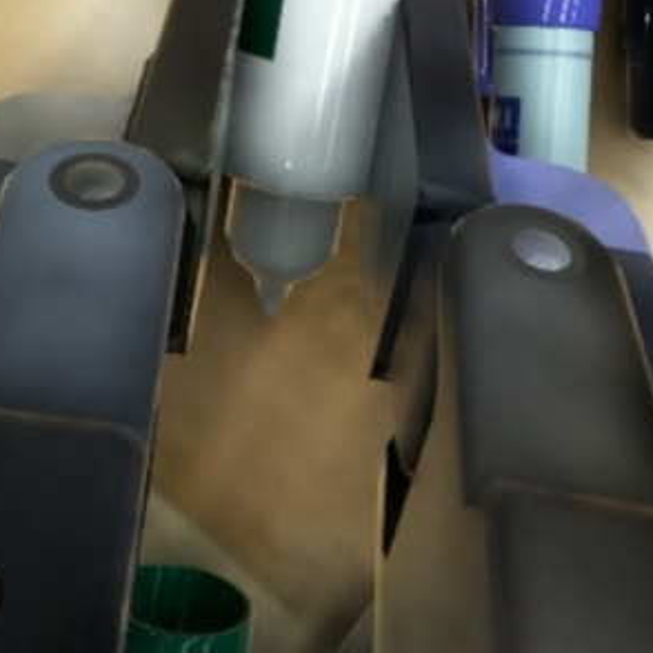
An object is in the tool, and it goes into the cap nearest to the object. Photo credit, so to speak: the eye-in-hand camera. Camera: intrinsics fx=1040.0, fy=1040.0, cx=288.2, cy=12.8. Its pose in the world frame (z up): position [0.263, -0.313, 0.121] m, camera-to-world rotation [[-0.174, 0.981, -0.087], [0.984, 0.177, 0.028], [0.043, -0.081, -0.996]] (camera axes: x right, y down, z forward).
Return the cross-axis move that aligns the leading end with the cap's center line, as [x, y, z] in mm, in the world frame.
[0.0, -4.0, 2.3]
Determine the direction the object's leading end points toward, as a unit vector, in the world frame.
[0.98, 0.00, -0.21]
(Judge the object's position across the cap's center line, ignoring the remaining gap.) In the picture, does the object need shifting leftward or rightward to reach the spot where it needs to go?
It needs shifting leftward.
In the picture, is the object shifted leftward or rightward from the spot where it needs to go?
It's shifted rightward.
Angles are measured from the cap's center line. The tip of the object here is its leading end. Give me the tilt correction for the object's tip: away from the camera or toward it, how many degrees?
Toward the camera, 12.0°
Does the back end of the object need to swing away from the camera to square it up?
Yes
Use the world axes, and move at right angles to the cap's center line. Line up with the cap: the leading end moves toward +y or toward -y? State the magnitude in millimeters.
-y, 4.0 mm
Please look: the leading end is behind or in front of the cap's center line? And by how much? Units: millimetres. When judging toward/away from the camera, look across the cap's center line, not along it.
Behind, 2.5 mm
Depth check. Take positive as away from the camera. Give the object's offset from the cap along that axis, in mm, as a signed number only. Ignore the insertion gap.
+2.5
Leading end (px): [268, 314]
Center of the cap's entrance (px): [179, 598]
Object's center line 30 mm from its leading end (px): [319, 39]
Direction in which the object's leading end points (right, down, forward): [-0.18, 0.98, 0.13]
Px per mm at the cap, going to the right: 9.8
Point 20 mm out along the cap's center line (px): [215, 399]
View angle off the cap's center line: 65.0°
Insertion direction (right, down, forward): [-0.17, 0.98, -0.08]
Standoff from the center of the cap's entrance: 29.0 mm
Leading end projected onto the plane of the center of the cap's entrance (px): [219, 593]
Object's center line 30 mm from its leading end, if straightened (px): [317, 36]
